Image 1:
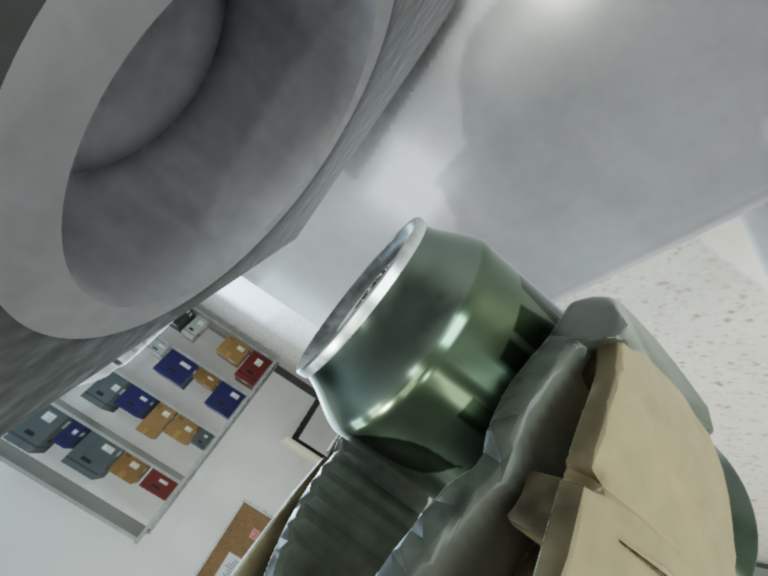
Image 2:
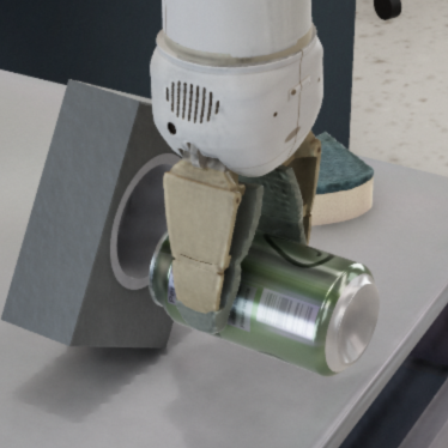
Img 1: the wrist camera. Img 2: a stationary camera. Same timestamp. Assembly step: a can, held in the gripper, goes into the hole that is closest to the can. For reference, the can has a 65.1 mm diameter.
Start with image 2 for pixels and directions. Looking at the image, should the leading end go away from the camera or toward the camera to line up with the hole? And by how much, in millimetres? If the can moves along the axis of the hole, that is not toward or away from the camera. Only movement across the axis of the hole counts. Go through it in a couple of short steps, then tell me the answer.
Image 2: leading end at (174, 261), hole at (152, 221)
Image 1: leading end at (356, 290), hole at (261, 162)
Let g be the gap along the axis, d the offset away from image 2's camera, and s the offset downward in image 2
s ≈ 17.6 mm
In image 2 it looks 19.6 mm out along the axis: 0.87 g + 0.5 d = 19.6
In image 1 it looks 11.0 mm across the axis (down is positive): -0.97 d - 0.26 s = 11.0
Solving: g = 31.8 mm, d = -16.1 mm
=> Away, 16.1 mm
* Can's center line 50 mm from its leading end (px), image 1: (484, 391)
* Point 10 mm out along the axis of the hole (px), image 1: (303, 196)
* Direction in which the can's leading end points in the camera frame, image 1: [-0.77, -0.62, -0.15]
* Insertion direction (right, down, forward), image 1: [-0.77, -0.62, -0.16]
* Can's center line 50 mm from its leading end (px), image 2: (248, 287)
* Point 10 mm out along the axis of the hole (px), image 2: (166, 226)
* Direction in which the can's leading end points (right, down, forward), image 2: [-0.84, -0.28, 0.46]
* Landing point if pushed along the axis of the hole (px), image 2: (129, 245)
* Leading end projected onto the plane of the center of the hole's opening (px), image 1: (260, 215)
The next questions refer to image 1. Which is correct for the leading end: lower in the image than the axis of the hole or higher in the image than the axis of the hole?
Lower
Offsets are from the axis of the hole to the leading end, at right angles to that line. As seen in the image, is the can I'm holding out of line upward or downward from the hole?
downward
